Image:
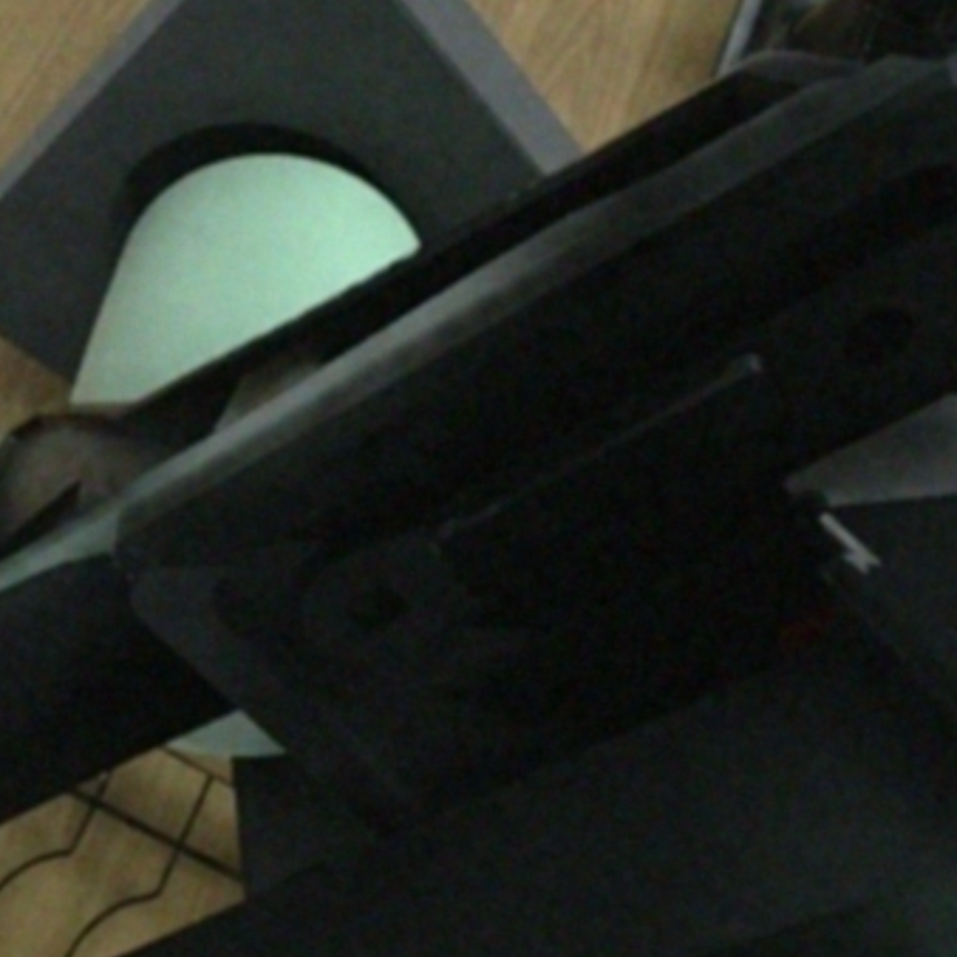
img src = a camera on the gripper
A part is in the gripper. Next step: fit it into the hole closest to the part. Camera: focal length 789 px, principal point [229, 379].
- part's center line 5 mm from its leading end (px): [268, 313]
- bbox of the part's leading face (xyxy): [121, 154, 428, 421]
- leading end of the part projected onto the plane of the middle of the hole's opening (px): [276, 265]
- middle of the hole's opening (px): [252, 262]
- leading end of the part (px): [270, 303]

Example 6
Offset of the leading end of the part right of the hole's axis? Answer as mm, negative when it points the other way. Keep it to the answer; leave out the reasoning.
6

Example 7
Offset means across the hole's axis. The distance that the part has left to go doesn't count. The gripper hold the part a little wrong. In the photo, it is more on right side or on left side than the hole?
Right side
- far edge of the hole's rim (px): [235, 365]
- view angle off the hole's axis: 39 degrees

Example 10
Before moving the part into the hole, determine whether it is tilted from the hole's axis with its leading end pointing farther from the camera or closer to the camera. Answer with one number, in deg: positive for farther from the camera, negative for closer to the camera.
9

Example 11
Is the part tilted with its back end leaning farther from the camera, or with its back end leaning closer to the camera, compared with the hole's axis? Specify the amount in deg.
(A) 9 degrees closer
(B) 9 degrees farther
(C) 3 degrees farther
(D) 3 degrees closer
A
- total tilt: 9 degrees
